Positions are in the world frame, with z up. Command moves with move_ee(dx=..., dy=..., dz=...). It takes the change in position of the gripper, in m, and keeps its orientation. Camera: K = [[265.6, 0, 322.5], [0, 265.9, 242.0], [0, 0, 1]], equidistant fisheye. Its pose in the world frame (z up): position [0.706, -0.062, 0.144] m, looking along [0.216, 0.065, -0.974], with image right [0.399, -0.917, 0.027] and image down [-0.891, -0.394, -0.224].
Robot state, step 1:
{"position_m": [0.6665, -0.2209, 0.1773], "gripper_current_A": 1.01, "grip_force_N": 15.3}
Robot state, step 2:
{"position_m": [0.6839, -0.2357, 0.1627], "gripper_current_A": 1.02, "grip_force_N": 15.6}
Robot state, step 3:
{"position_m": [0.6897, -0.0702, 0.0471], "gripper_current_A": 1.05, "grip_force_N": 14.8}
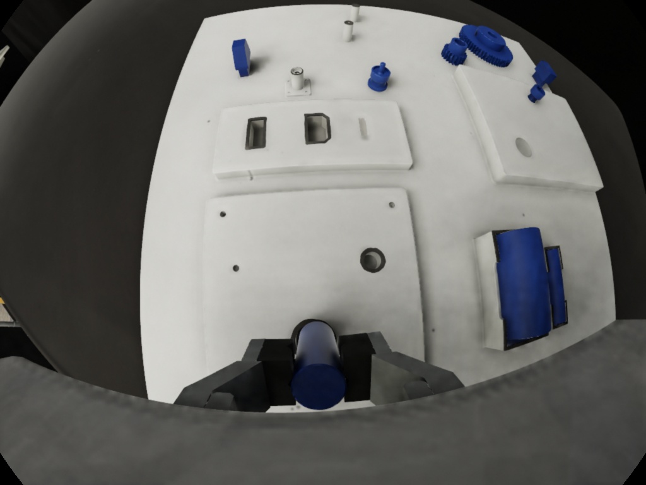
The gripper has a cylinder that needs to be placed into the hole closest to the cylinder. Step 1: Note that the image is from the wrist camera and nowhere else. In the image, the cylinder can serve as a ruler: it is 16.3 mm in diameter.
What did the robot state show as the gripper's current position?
[0.6897, -0.0702, 0.0471]
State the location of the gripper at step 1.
[0.6665, -0.2209, 0.1773]
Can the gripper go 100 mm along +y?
move_ee(dx=0.0000, dy=0.1000, dz=0.0000)
